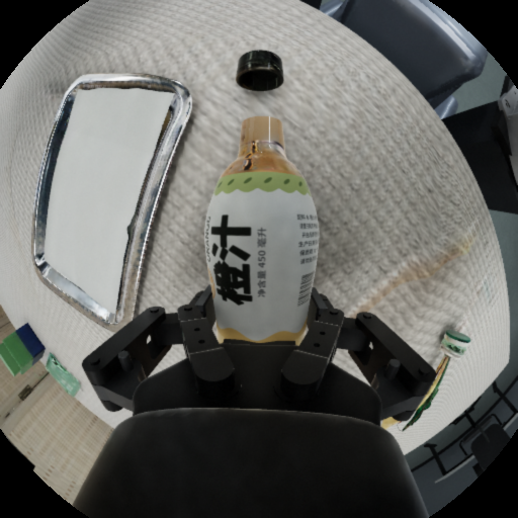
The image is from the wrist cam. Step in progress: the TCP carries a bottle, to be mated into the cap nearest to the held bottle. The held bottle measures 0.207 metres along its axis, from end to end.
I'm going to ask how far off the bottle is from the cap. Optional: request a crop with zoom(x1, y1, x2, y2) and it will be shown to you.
zoom(120, 60, 400, 340)
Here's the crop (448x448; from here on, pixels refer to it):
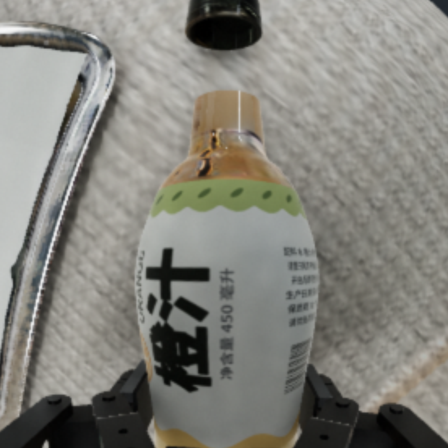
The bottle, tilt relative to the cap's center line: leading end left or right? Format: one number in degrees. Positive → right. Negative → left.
-1
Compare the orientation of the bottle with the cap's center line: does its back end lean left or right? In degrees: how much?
Right, 1°
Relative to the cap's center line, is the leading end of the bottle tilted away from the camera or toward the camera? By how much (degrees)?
Away, 4°
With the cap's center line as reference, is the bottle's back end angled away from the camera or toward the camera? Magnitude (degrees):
Toward, 4°
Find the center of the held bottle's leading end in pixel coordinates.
(227, 104)
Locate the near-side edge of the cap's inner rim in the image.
(223, 16)
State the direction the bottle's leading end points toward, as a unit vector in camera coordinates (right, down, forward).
[0.00, -0.98, -0.19]
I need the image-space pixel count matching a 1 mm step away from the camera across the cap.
1.2
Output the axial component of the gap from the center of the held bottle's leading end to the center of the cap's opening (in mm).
33.5 mm
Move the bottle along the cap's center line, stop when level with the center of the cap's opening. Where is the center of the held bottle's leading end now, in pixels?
(228, 36)
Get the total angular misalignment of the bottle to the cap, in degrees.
4°
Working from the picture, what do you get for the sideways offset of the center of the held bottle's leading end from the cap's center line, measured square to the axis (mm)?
2.7 mm
